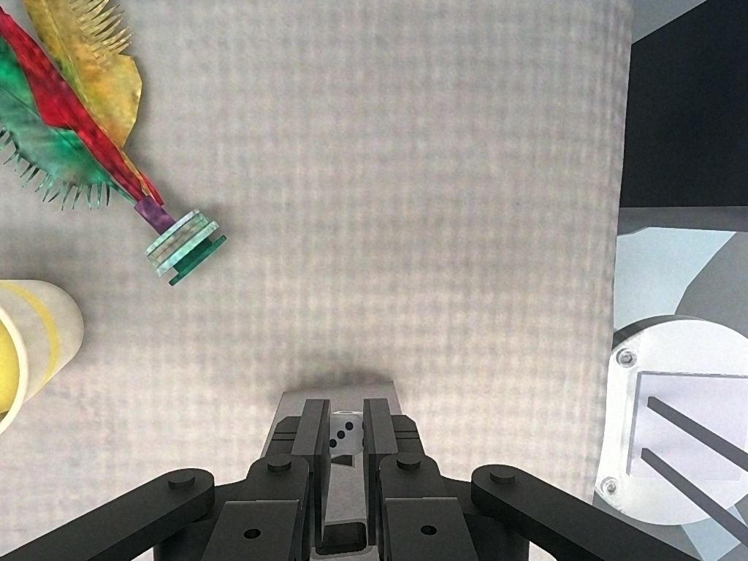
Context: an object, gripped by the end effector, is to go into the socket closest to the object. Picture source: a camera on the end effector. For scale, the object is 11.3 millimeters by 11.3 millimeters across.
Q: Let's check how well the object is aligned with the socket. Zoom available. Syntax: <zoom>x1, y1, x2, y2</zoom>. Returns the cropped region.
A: <zoom>260, 351, 470, 561</zoom>
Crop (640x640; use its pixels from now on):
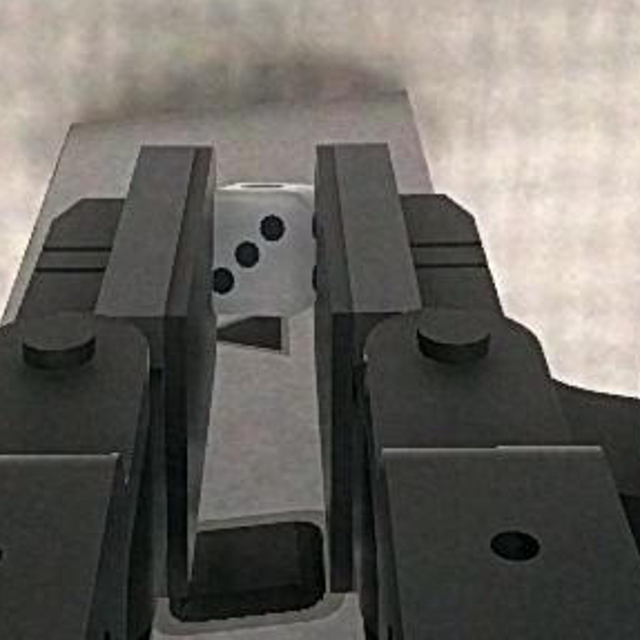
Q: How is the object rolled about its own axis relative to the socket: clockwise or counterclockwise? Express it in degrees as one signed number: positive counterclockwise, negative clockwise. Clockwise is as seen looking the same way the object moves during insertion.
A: -13
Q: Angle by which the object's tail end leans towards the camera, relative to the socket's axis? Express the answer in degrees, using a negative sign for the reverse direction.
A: -16
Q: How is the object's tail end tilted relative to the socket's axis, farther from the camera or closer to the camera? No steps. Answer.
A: farther
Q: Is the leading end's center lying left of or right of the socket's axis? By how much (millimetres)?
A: right, 4 mm
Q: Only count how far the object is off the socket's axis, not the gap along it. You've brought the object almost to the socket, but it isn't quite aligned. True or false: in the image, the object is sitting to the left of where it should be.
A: False
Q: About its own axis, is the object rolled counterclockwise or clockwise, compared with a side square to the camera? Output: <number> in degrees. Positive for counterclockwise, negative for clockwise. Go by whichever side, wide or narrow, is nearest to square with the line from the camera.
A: -14
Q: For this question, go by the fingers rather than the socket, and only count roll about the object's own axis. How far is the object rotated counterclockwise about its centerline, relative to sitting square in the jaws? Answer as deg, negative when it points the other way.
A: -14
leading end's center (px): [262, 309]
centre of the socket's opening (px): [247, 569]
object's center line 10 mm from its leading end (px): [262, 200]
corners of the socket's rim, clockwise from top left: [175, 533], [322, 517], [327, 607], [166, 625]
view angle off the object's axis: 82°
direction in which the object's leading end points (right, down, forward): [0.01, 0.99, -0.16]
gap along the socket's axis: 26 mm
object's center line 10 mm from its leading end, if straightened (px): [252, 207]
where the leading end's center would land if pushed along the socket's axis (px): [288, 565]
